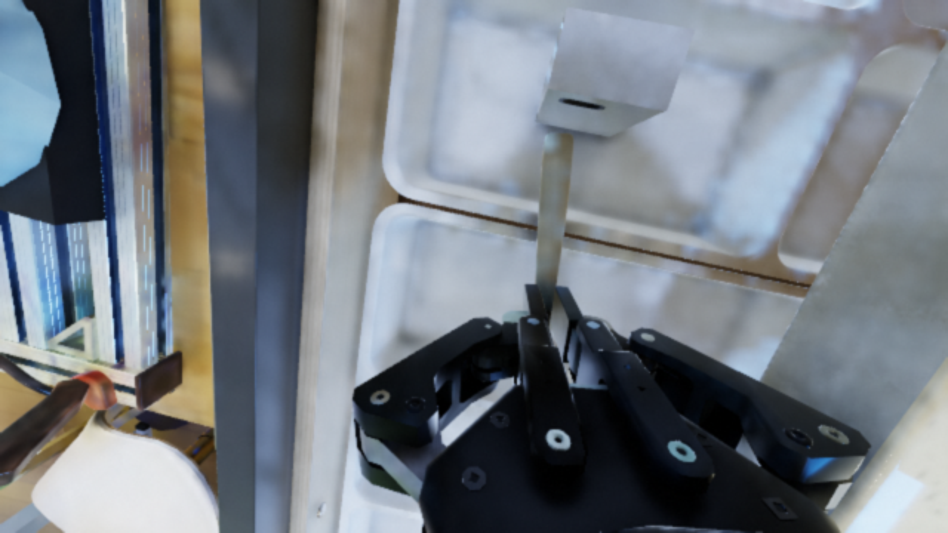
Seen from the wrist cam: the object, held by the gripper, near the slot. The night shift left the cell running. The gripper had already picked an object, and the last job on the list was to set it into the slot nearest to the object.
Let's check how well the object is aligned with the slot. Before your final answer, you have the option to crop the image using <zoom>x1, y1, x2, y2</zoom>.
<zoom>480, 60, 680, 260</zoom>
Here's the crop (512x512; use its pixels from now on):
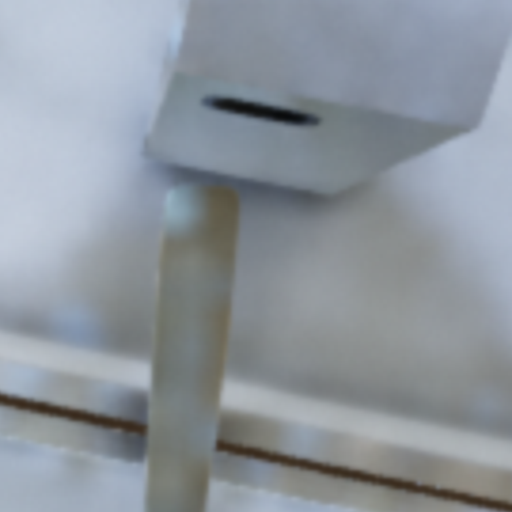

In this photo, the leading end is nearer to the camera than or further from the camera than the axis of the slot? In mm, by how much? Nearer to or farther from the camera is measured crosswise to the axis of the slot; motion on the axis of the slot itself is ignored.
Unclear from this view: probably between 2.0 mm further and 13.0 mm further. A closer look or another angle would help.

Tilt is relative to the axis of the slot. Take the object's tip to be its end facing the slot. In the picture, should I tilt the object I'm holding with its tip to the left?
No

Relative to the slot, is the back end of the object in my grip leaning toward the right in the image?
Yes

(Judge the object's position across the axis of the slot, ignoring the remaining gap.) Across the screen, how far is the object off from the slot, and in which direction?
6.5 mm to the left

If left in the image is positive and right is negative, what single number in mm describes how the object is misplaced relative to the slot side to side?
+6.5 mm

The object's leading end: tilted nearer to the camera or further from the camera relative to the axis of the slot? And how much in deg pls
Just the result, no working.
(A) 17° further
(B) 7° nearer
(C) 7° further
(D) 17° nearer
C

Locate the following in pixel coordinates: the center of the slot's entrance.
(260, 111)

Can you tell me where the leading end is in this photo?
(203, 186)

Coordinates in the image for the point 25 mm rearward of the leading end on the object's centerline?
(191, 318)

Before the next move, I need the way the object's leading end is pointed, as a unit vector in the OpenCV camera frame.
[0.06, -0.99, -0.14]

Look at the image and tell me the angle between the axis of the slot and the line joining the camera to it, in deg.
76

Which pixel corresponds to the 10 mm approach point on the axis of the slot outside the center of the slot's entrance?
(244, 170)

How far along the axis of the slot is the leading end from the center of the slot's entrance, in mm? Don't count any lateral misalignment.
12.8 mm

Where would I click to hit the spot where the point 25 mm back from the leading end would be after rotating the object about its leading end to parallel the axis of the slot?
(169, 317)

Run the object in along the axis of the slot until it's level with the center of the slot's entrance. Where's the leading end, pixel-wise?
(222, 114)
